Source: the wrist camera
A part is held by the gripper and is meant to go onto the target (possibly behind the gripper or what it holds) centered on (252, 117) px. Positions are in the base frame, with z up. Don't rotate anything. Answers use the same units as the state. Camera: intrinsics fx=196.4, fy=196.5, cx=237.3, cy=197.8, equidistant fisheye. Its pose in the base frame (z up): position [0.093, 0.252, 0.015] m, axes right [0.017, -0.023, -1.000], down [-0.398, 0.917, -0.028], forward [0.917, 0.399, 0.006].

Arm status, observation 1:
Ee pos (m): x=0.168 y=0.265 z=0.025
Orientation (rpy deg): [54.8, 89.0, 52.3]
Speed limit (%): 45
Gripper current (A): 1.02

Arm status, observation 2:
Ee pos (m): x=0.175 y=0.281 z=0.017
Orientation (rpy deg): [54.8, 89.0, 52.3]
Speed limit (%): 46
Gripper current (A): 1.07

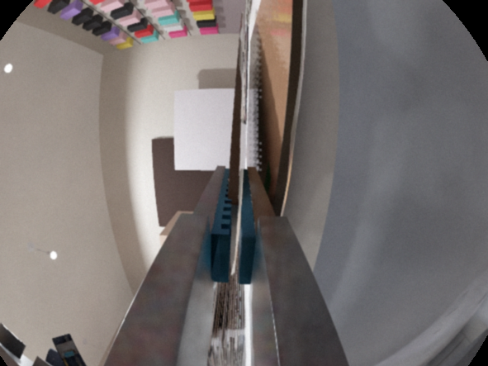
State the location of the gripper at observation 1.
x=0.168 y=0.265 z=0.025
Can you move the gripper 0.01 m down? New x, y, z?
x=0.175 y=0.281 z=0.007
